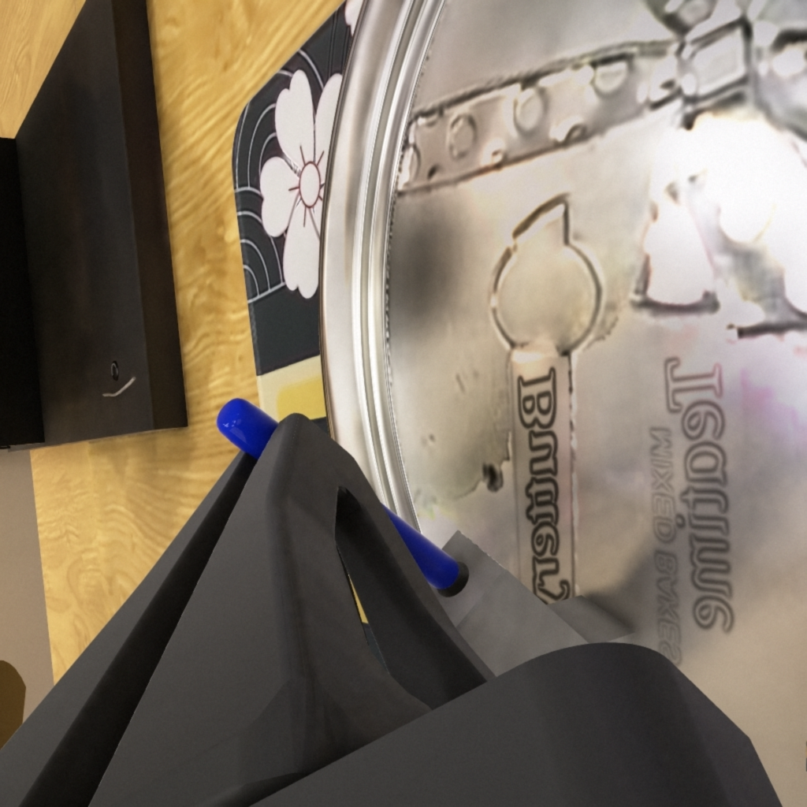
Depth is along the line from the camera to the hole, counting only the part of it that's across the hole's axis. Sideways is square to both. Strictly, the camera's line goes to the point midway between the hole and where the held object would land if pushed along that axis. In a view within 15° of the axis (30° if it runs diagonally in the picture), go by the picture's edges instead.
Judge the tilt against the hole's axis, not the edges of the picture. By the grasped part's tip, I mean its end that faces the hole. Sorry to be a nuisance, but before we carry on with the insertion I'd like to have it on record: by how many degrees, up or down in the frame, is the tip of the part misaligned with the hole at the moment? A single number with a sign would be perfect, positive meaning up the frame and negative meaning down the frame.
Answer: +2°
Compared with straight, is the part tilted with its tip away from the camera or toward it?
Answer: It's tilted with its tip away from the camera.
